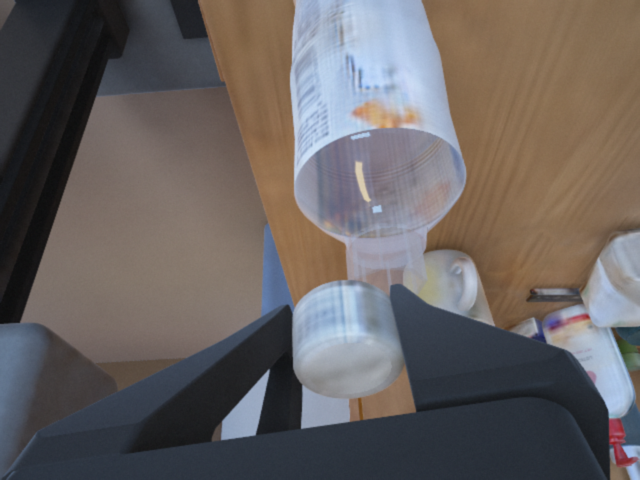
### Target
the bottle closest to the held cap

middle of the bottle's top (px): (387, 286)
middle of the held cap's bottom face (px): (344, 312)
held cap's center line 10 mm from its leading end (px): (346, 340)
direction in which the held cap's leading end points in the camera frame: [-0.03, -0.63, 0.77]
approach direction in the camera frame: [-0.03, -0.83, 0.55]
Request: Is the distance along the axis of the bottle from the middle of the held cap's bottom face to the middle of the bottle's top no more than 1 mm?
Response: no
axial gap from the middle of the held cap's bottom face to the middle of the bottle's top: 10.6 mm
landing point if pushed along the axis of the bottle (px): (342, 280)
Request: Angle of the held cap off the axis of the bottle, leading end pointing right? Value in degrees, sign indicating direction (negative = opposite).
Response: -2
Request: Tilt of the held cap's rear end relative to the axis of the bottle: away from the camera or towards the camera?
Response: towards
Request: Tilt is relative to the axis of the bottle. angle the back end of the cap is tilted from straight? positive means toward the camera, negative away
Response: +17°
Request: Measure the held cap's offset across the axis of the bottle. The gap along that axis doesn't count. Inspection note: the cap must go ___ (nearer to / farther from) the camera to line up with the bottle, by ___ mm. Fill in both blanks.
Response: Farther from, 6.4 mm
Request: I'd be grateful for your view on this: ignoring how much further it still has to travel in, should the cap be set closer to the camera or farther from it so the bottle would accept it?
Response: farther
